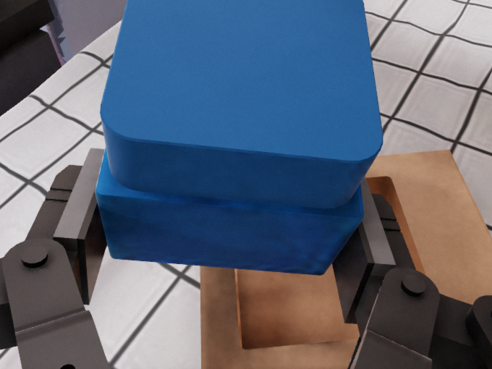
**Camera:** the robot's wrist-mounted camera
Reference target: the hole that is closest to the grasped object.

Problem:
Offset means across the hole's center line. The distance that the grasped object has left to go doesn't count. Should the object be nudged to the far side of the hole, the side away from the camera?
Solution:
No
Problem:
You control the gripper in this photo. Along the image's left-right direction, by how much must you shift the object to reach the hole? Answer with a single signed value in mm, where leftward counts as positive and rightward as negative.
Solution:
-33 mm
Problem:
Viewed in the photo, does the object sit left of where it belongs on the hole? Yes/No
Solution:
Yes
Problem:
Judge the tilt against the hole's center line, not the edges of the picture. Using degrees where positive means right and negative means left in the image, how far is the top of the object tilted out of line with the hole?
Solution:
11°
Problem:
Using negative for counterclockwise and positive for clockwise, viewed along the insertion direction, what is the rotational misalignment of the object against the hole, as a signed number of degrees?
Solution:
+6°
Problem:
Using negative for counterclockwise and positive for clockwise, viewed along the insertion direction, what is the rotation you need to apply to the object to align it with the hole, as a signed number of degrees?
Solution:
-6°
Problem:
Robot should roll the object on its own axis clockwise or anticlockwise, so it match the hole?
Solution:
anticlockwise
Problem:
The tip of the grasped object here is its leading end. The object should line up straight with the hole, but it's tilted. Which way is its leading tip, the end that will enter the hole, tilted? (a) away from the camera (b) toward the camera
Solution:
a
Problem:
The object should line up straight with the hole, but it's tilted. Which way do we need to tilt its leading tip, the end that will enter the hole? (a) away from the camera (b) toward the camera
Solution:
b
